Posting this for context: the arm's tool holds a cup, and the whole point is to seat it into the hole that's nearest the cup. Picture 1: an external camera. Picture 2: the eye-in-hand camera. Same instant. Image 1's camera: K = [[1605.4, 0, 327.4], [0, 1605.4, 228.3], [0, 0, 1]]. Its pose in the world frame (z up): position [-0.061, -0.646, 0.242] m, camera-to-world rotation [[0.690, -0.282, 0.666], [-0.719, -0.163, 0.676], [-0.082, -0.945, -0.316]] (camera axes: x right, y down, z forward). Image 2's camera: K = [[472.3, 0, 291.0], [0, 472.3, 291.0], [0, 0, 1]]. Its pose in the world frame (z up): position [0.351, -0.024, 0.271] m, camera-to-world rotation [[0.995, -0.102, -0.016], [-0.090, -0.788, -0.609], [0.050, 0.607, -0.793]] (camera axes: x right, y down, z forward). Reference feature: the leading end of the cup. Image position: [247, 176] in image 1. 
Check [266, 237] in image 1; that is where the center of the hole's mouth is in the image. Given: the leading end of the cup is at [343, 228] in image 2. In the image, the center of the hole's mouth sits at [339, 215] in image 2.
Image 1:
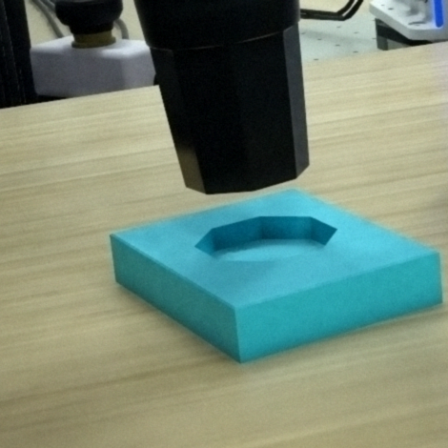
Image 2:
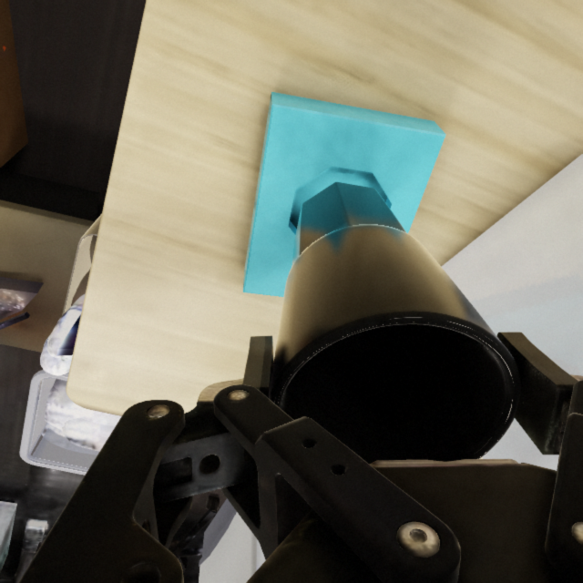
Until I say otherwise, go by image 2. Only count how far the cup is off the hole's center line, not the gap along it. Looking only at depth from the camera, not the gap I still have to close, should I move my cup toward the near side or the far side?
Toward the far side.

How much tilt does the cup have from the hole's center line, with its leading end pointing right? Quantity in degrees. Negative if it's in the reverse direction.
0

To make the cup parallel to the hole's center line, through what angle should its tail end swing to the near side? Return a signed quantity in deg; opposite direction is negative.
-4

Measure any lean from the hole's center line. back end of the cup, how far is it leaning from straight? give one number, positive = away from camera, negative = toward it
-4°

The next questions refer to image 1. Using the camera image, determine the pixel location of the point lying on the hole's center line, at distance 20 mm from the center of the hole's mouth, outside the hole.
[261, 193]

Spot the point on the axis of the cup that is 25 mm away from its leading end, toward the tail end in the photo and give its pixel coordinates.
[238, 120]

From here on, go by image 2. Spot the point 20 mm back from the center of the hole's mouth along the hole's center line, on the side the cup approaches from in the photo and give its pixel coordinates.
[344, 232]

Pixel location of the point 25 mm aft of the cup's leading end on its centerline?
[349, 250]

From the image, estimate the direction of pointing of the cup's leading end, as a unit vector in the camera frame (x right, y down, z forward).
[-0.02, -0.55, 0.83]

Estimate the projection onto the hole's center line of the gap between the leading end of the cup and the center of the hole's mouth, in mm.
26.8

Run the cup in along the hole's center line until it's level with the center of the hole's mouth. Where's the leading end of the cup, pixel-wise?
[337, 205]

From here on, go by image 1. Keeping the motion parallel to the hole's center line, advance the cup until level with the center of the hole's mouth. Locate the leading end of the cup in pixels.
[253, 235]
